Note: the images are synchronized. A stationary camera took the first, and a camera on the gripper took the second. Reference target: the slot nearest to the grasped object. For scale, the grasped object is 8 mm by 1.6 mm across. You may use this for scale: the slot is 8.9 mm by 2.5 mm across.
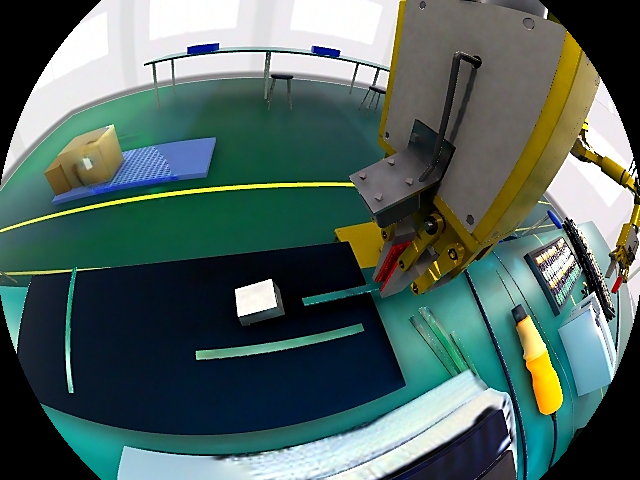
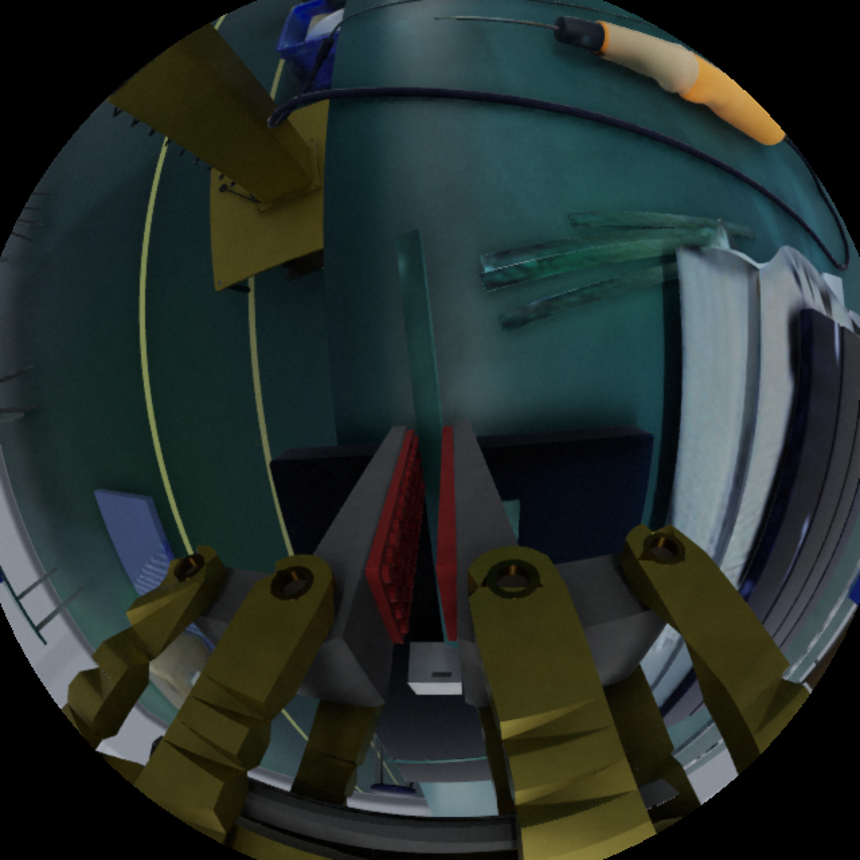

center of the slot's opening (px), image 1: [276, 297]
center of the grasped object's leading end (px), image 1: [303, 302]
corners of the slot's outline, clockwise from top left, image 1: [275, 292], [276, 293], [278, 303], [277, 302]
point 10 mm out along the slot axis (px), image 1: [288, 294]
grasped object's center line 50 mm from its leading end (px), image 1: [357, 290]
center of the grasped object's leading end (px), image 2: [454, 645]
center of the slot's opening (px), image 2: [441, 674]
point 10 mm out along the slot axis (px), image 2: [440, 669]
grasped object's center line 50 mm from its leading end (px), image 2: [443, 554]
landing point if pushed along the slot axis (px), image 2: [455, 657]
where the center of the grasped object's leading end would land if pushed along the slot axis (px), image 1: [281, 308]
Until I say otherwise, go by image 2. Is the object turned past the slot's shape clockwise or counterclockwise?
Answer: clockwise
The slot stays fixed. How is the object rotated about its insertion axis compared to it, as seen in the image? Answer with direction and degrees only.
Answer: clockwise 19 degrees
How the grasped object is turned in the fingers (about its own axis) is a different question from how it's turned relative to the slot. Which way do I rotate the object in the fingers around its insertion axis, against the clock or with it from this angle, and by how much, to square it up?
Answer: Against the clock, 18°
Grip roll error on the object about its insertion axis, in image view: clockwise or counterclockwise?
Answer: clockwise
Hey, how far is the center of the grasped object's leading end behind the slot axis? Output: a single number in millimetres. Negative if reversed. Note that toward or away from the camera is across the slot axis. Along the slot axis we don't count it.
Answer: 7.6
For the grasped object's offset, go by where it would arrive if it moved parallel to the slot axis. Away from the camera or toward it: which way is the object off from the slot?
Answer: away
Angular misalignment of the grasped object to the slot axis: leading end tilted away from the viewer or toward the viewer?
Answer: toward
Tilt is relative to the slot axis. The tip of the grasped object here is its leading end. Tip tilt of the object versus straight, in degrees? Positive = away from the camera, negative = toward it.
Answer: -21°
